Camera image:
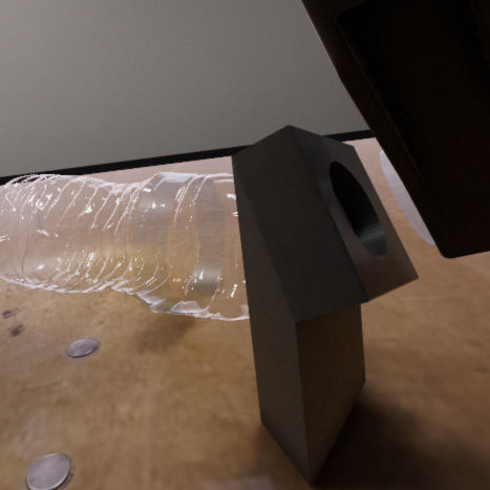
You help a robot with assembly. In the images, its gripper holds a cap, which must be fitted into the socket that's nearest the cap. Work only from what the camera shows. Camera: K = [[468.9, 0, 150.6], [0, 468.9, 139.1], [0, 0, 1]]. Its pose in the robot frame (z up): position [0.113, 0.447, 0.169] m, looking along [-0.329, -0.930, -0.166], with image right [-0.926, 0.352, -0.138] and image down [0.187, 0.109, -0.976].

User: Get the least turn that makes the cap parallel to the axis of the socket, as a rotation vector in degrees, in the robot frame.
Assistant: [0, 0, 0]
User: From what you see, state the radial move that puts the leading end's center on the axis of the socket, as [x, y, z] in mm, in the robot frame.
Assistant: [1.6, 0.0, 2.0]
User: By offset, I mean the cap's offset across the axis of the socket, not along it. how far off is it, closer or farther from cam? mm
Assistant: farther, 1.8 mm
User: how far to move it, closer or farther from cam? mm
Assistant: closer, 1.8 mm
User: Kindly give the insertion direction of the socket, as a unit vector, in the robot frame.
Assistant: [0.56, -0.70, -0.44]
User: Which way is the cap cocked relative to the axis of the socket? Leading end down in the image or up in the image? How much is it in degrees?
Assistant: 0°
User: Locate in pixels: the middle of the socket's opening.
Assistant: (358, 208)
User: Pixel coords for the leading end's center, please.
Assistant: (407, 196)
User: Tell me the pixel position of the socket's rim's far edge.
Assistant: (371, 203)
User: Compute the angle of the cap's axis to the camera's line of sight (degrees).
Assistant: 79°
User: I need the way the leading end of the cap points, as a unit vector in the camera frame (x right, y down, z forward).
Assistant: [-0.70, 0.46, 0.55]
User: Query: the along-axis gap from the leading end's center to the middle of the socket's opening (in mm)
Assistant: 12.8 mm
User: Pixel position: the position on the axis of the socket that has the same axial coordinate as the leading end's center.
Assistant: (402, 190)
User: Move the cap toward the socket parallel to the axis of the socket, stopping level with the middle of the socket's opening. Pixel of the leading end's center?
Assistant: (363, 213)
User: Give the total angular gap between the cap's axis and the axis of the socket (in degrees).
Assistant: 1°
